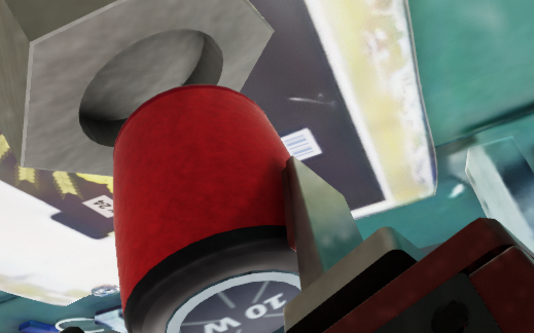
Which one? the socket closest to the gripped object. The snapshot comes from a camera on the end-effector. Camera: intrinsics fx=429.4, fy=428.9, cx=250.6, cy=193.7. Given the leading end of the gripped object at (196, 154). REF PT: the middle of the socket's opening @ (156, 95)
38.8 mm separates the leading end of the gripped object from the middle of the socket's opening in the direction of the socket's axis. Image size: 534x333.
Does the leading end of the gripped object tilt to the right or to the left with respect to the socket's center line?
right
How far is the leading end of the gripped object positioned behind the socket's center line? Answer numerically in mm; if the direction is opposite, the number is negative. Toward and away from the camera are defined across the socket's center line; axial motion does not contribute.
-1
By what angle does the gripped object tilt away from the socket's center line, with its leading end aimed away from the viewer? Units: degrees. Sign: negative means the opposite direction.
28
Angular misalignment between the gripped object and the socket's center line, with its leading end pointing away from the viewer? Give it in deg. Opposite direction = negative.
28
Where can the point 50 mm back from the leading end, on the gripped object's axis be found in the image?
(218, 232)
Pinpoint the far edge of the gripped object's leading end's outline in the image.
(221, 203)
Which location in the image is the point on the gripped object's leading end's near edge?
(163, 89)
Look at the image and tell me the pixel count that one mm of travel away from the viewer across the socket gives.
1.2
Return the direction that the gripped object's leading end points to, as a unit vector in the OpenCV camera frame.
[-0.26, -0.67, 0.69]
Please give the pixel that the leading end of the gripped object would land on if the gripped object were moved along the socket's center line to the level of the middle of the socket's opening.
(155, 94)
